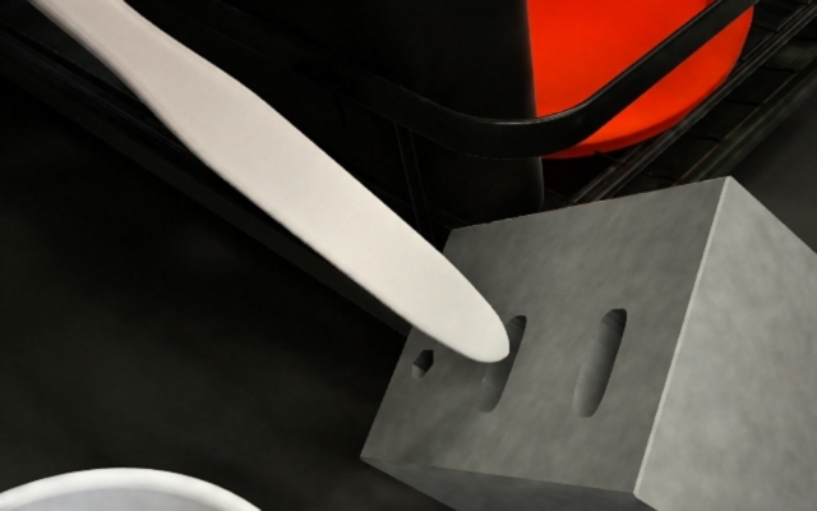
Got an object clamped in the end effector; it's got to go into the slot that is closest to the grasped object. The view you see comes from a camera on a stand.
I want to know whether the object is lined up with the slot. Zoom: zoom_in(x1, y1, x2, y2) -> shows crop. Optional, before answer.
zoom_in(280, 160, 630, 510)
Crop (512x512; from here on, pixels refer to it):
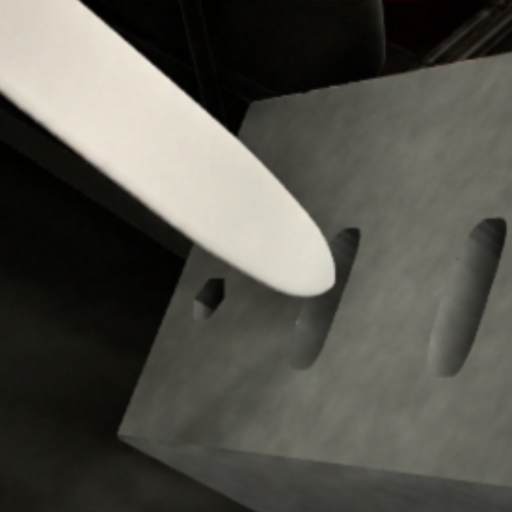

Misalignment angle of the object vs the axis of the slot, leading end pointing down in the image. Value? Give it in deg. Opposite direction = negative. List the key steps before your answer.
Leading end at (329, 284)
30 mm back along its center line: (148, 138)
If it were straight, that would be at (147, 165)
The difference has a component of 23.2 px up in the image
At about 8.69 px/mm, that's 23.2 / 8.69 = 2.7 mm
Its rear end leans asin(2.7 / 30) = 5° that way, so its leading end points down in the image
Answer: 5

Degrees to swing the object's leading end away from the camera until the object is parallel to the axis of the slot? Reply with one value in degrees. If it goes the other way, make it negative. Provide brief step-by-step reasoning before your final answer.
If it were straight, the object would be seen about 55° from end-on
It's seen about 64° from end-on
Its rear end leans 64 - 55 = 9° away from the camera, so its leading end points toward the camera
Answer: 9

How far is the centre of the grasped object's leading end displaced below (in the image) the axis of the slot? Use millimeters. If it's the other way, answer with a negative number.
-1.8

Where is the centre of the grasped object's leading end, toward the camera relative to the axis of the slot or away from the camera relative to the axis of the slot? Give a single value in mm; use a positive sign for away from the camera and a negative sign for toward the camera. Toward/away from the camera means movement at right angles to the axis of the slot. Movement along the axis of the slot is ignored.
-3.6

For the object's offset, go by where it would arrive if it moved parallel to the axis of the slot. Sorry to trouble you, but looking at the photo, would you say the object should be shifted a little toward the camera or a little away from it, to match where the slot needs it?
away
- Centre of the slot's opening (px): (322, 297)
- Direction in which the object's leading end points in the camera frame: [0.74, 0.60, 0.32]
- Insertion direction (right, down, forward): [0.74, 0.50, 0.46]
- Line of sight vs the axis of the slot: 55 degrees
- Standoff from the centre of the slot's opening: 2.7 mm
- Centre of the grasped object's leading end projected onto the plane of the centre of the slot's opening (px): (344, 294)
